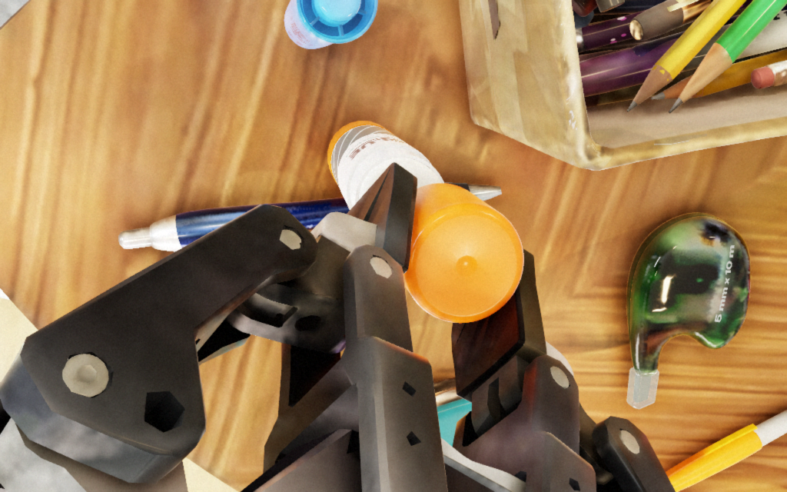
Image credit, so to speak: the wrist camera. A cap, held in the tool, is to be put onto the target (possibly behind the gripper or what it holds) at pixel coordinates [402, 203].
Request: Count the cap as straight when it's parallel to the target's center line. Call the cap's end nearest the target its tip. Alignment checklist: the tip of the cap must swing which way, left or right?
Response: right

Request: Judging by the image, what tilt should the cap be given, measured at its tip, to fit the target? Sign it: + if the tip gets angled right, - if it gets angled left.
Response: 3°

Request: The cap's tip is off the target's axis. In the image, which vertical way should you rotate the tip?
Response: Down

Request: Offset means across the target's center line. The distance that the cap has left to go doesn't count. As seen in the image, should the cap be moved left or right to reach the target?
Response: Left

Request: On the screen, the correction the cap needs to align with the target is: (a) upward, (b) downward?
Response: (a) upward
